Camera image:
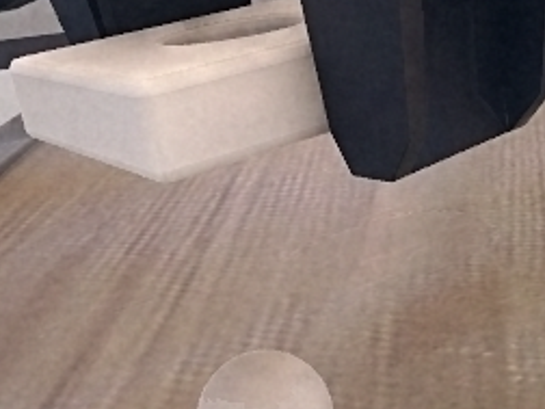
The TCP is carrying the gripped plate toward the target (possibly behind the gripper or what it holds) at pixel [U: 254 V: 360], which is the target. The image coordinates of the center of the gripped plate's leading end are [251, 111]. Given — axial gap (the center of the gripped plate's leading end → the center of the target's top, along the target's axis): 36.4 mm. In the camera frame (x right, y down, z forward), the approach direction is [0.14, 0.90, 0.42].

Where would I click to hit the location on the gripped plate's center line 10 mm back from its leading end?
[237, 32]

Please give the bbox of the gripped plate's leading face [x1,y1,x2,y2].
[21, 62, 503, 188]

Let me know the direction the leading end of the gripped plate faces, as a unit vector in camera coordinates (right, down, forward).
[0.15, 0.92, 0.36]

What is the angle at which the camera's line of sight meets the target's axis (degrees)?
62°

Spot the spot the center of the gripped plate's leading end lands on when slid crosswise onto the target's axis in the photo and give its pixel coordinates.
[203, 115]

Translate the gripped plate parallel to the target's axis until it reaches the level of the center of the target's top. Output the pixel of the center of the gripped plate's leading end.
[298, 360]

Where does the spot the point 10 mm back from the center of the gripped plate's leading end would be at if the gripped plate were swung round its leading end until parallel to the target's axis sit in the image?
[237, 32]

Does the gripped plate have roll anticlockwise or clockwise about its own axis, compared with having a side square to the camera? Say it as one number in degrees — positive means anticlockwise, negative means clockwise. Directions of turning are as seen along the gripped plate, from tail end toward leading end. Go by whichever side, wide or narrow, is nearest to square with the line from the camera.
+28

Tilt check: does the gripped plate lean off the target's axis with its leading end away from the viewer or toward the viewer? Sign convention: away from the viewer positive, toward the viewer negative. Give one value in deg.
-4

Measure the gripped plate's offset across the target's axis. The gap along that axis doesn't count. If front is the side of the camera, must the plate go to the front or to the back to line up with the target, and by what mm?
To the back, 2 mm.
